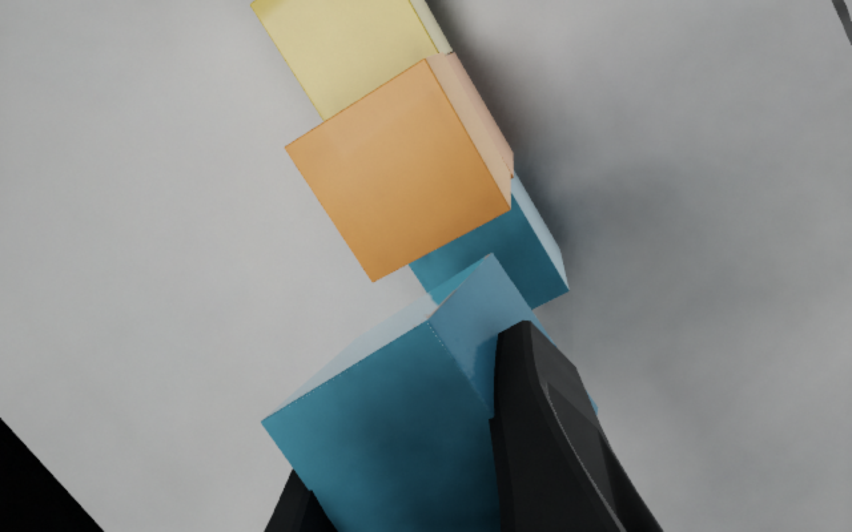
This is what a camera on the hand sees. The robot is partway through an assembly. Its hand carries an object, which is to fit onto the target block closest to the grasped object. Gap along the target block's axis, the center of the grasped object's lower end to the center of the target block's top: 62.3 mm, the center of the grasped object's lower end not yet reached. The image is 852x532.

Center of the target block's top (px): (482, 269)
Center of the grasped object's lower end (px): (471, 370)
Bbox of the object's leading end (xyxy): [357, 251, 599, 474]
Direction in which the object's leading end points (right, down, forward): [0.34, -0.28, 0.90]
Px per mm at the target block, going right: 3.2
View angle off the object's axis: 31°
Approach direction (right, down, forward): [0.13, -0.35, 0.93]
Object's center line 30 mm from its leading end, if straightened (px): (461, 456)
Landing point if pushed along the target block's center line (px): (482, 270)
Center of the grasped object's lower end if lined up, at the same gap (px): (471, 369)
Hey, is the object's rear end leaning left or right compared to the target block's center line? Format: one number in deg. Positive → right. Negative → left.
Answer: -13
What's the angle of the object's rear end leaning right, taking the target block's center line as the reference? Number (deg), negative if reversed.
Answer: -13
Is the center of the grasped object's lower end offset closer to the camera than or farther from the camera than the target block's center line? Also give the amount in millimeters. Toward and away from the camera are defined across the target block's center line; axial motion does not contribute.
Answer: 0 mm
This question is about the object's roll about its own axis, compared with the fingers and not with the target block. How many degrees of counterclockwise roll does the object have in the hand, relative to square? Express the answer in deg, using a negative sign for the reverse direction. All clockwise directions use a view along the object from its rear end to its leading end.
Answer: 6
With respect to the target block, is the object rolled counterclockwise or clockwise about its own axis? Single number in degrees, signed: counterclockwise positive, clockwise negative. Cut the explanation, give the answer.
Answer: 6
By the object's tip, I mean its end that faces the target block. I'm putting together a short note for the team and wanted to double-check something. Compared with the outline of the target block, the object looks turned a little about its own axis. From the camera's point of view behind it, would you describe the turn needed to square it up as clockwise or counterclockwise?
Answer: Clockwise
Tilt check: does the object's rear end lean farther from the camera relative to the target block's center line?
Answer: No
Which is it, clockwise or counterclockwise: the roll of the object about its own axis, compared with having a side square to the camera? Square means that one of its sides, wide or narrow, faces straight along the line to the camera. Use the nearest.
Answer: Clockwise
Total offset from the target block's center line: 0 mm
